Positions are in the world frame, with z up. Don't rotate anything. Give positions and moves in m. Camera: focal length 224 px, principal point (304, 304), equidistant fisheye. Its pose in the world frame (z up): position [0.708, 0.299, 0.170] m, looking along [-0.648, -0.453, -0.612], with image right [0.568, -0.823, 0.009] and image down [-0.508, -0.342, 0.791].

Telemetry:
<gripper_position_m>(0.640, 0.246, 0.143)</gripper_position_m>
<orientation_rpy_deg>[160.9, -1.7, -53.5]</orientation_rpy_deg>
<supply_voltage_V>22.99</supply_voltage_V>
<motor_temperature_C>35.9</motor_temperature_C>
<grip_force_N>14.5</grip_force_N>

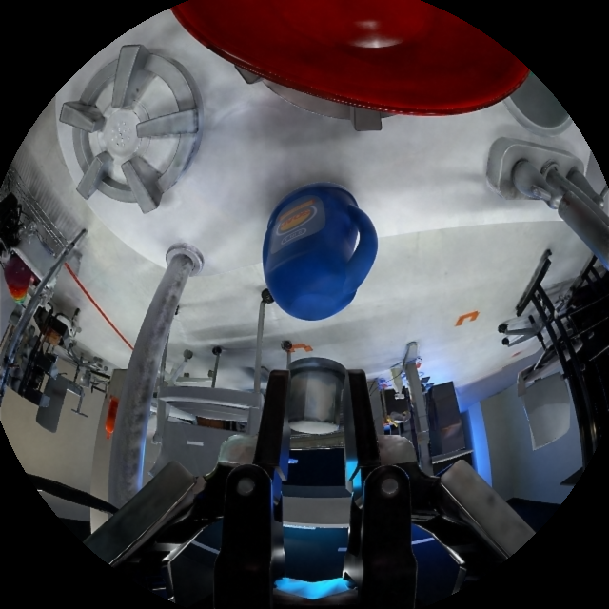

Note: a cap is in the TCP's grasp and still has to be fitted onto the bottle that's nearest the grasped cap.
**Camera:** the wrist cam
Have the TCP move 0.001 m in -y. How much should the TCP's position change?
(0.000, -0.001, 0.000)
